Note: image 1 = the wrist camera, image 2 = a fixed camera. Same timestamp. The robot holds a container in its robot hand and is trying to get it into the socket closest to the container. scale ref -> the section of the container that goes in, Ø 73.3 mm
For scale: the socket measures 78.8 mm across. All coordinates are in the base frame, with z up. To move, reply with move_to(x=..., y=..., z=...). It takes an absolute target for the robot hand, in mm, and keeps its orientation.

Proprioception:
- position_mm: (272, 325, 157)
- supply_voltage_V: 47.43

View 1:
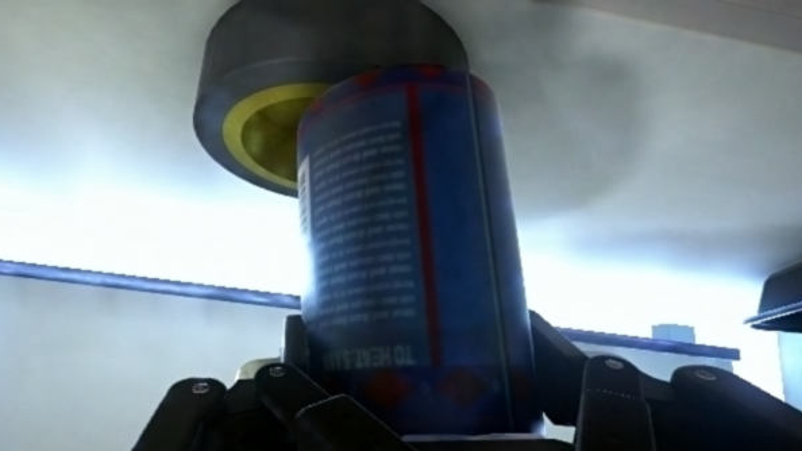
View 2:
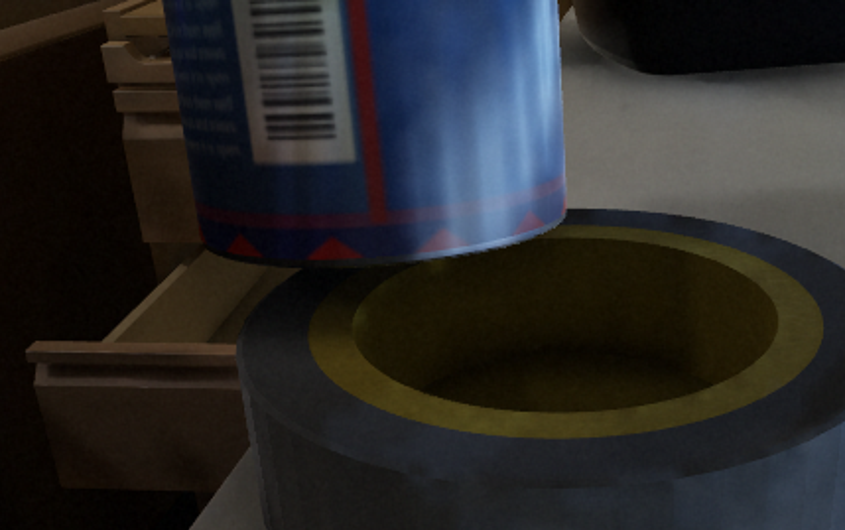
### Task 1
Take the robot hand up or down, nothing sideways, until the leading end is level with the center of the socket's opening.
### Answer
move_to(x=272, y=325, z=148)
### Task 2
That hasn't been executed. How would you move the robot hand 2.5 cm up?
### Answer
move_to(x=272, y=325, z=182)
